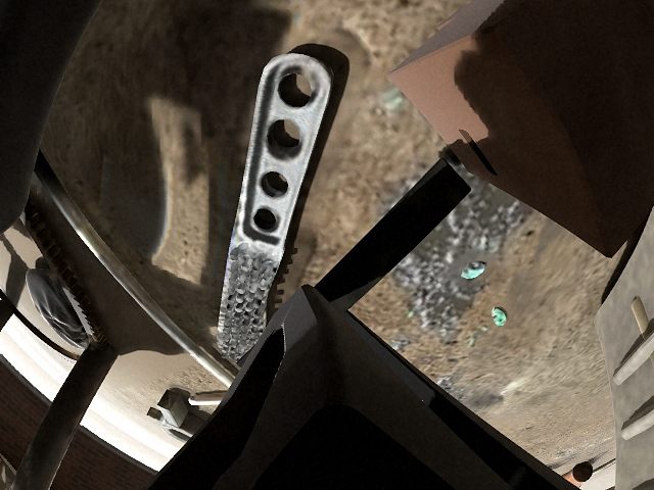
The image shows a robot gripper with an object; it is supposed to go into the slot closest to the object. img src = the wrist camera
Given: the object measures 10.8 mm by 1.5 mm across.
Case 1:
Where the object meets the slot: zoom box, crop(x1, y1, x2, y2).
crop(340, 80, 540, 280)
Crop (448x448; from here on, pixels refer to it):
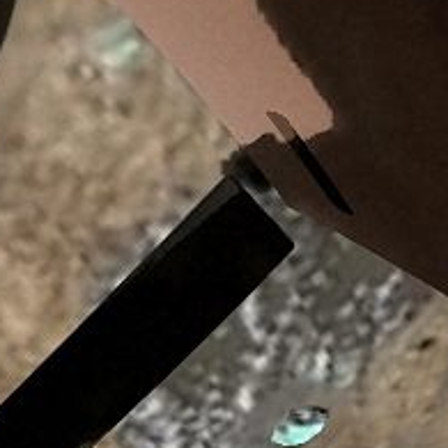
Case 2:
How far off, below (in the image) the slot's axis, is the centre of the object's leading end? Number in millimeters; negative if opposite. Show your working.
Leading end at (263,209), slot at (311,163)
Gap along the axis ≈ 7.6 mm
Pushed straight in, it lands at (311,164)
Its miss has a component of 1.1 px toward the bottom of the picture
Scale that way ≈ 9.42 px/mm
Offset = 1.1 / 9.42 = 0.1 mm
Answer: +0.1
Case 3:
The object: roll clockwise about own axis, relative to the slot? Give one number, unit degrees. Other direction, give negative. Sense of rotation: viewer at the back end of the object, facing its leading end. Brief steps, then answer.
Across its leading end, its midline runs from (228,173) to (296,245)
Matched to the slot, that would run from (231,173) to (291,243)
So it's rolled about 13° anticlockwise
Answer: -13
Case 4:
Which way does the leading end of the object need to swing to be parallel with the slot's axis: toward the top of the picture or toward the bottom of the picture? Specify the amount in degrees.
Down, 3°
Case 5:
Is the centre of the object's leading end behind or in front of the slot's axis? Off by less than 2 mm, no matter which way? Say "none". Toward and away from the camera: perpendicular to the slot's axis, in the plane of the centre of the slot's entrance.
none
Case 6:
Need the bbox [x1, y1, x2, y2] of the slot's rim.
[262, 109, 356, 217]
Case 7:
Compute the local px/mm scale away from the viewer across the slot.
2.3
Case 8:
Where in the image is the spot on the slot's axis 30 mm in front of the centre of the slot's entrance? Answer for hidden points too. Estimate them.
(109,346)
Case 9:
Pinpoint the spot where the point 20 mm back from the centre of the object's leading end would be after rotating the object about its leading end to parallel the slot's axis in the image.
(126,333)
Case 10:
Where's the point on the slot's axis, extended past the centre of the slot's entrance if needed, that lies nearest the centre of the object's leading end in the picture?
(262,208)
